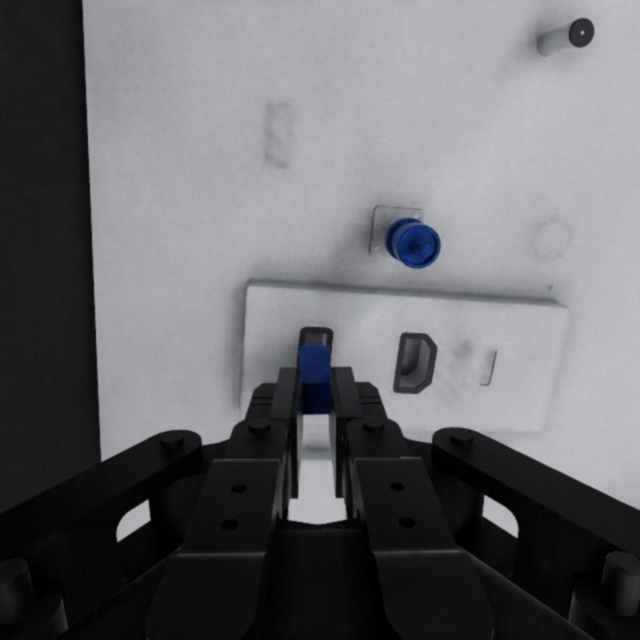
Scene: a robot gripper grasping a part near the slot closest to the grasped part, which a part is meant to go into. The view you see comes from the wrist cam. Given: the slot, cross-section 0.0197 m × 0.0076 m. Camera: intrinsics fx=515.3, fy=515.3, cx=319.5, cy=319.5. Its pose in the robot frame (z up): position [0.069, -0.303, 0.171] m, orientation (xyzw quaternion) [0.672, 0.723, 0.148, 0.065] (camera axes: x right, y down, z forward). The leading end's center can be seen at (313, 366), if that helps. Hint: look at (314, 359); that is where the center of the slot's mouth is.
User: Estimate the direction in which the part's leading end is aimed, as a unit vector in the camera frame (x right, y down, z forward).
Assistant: [-0.04, -0.25, 0.97]

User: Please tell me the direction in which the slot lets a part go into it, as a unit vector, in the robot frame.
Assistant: [0.00, 0.00, -1.00]

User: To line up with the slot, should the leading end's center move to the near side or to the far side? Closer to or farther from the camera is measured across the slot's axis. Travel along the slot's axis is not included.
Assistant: far side

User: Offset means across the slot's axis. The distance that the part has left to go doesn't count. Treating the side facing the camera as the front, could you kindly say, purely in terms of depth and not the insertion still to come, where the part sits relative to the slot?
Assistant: In front of it

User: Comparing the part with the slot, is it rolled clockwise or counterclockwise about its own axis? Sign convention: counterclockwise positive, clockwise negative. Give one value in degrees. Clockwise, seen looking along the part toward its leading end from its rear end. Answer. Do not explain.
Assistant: 6

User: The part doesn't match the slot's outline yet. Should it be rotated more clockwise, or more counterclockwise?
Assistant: It should be rotated more clockwise.

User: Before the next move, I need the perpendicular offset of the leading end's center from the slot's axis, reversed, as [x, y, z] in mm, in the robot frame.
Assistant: [0.6, 1.0, 0.0]

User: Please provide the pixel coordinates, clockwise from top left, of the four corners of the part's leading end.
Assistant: (303, 341), (323, 341), (323, 391), (304, 392)

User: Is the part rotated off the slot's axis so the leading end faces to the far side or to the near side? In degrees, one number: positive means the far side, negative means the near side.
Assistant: 4

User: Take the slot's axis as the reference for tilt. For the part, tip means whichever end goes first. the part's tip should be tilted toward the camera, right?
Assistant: yes

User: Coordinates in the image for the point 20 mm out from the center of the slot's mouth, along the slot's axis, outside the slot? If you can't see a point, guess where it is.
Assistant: (320, 383)

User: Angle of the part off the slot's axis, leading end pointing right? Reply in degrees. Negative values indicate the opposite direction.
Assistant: 3

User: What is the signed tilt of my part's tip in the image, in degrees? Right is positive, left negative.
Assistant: 3°

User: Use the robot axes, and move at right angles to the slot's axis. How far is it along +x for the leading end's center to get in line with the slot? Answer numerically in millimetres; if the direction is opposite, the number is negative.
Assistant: 1

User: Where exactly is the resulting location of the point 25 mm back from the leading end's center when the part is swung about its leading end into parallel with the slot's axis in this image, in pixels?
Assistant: (321, 400)

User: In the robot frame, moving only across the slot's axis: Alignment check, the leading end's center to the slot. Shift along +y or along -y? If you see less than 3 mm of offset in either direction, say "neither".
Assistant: neither

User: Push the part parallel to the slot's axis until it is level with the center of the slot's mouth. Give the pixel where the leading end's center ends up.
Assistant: (311, 357)

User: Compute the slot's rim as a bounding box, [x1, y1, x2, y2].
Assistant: [301, 332, 327, 385]
